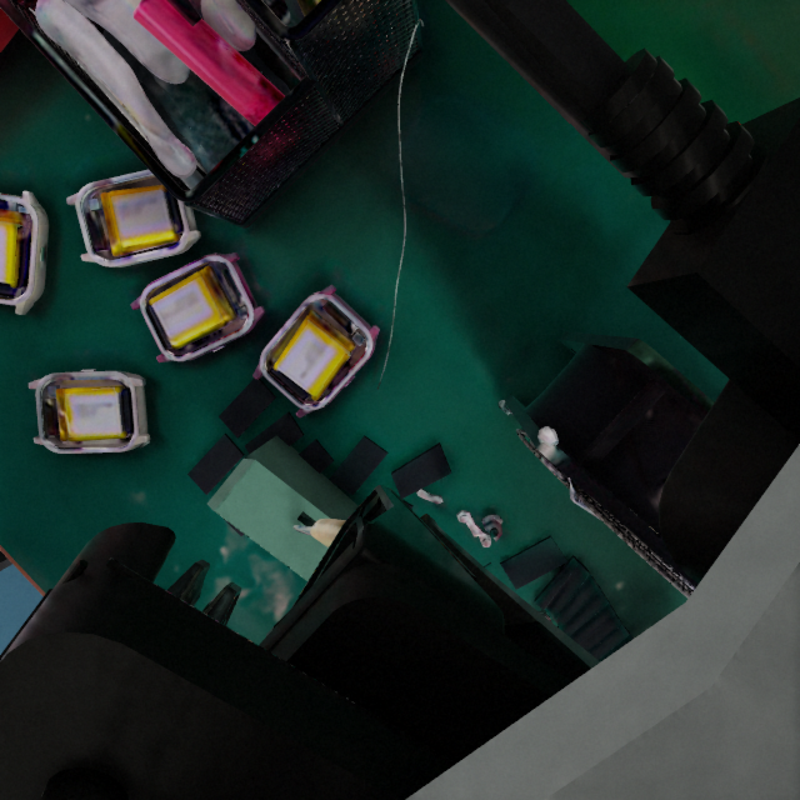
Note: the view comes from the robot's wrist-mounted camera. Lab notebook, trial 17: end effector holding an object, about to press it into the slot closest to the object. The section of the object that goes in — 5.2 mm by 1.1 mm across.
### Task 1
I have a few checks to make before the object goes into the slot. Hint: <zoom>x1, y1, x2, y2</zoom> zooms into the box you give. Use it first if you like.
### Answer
<zoom>230, 450, 360, 580</zoom>
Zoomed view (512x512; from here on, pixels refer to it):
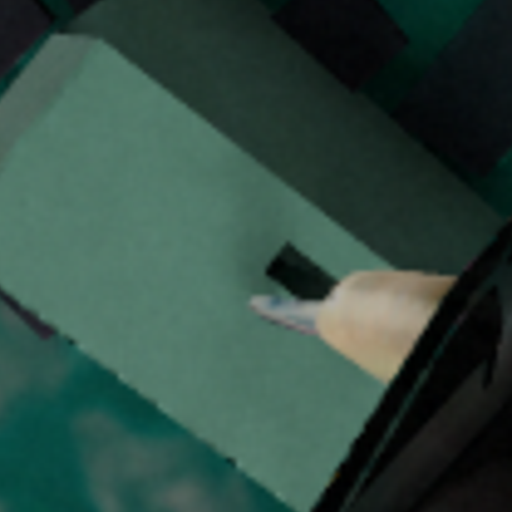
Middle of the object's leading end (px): (263, 310)
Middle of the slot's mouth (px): (308, 283)
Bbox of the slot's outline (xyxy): [263, 241, 353, 324]
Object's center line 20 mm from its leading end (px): (322, 321)
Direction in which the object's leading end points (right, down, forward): [-0.36, 0.13, 0.92]
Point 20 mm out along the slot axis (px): (361, 307)
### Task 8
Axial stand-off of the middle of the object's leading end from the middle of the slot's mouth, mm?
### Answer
Can't tell exactly when looking along the axis: about 0 to 21 mm. A look from the side would settle it.
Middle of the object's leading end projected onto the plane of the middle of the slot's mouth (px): (260, 308)
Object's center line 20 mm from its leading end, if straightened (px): (312, 337)
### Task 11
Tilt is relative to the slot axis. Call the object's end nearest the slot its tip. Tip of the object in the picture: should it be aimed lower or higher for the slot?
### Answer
higher
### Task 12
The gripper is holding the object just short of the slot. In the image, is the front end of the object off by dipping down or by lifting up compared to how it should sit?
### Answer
down
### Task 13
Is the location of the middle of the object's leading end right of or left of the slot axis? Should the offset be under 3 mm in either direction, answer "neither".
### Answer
Left
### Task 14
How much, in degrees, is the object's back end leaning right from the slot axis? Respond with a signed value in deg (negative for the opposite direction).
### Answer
2.1
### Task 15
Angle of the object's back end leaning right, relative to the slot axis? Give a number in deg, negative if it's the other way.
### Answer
2.1
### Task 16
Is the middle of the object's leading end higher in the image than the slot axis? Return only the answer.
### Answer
No
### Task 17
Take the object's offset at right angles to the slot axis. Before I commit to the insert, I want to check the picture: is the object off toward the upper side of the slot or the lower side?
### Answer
It's off toward the lower side in the picture.
